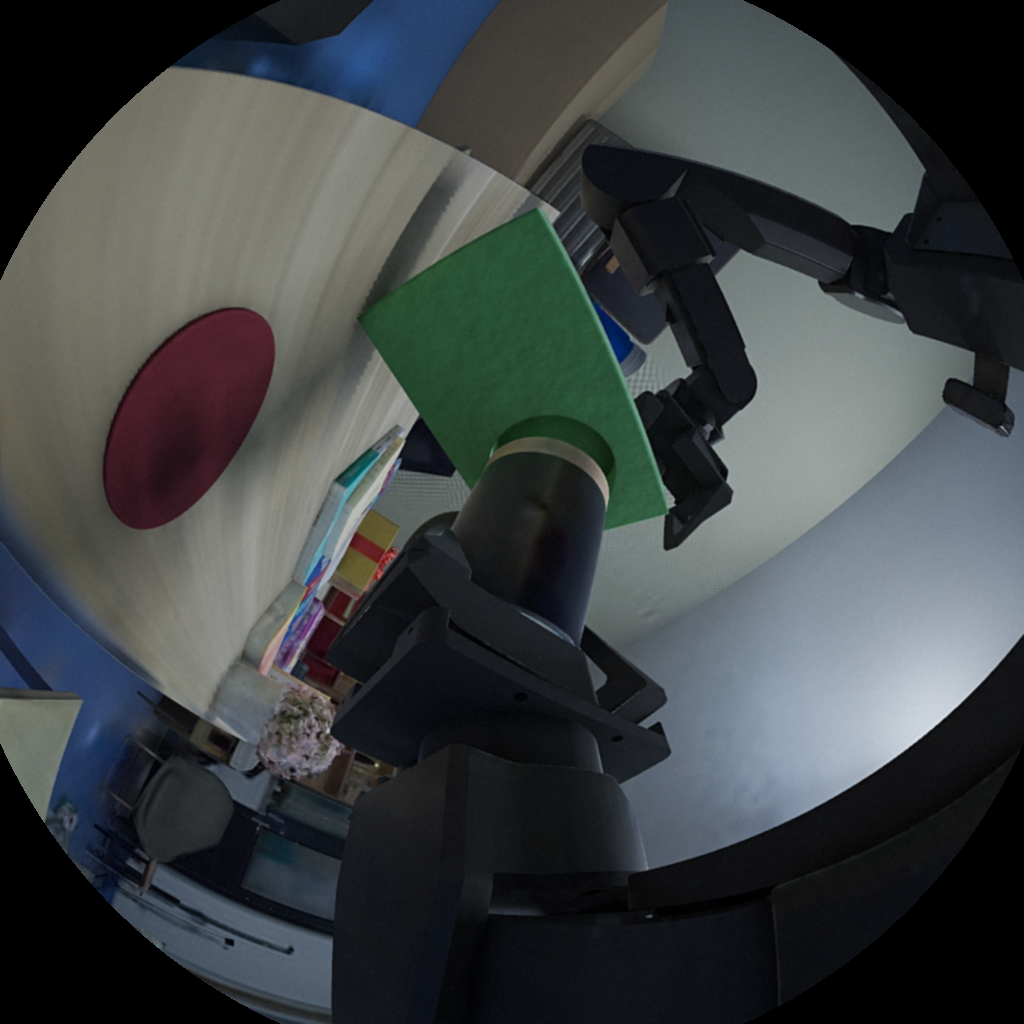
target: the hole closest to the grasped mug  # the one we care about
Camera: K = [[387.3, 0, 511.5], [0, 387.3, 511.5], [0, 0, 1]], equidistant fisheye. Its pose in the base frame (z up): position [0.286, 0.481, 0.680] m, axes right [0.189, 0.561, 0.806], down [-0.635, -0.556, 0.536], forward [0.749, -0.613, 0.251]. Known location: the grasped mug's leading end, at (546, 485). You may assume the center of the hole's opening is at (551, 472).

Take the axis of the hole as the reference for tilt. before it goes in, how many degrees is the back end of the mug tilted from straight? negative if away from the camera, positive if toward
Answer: -8°

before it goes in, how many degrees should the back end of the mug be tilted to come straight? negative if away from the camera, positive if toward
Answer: +8°

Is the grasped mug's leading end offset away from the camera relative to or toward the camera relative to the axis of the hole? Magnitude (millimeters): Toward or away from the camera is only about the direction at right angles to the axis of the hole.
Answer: 3.2 mm away

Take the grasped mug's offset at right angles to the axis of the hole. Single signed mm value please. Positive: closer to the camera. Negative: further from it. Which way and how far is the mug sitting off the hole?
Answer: -3.2

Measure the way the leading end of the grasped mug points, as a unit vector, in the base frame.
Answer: [0.99, 0.17, 0.01]

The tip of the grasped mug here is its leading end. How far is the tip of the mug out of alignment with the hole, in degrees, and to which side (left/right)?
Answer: 5 degrees, right

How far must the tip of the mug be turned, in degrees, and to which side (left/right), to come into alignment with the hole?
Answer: 5 degrees, left

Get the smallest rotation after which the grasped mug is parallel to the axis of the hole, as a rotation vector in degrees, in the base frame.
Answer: [0, 1, -10]

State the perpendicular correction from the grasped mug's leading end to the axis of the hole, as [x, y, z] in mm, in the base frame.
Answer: [0.0, 3.6, -0.2]
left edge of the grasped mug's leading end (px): (488, 469)
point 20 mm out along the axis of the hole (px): (548, 491)
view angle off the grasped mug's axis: 45 deg
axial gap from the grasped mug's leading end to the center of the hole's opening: 10.0 mm
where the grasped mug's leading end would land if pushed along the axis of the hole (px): (548, 475)
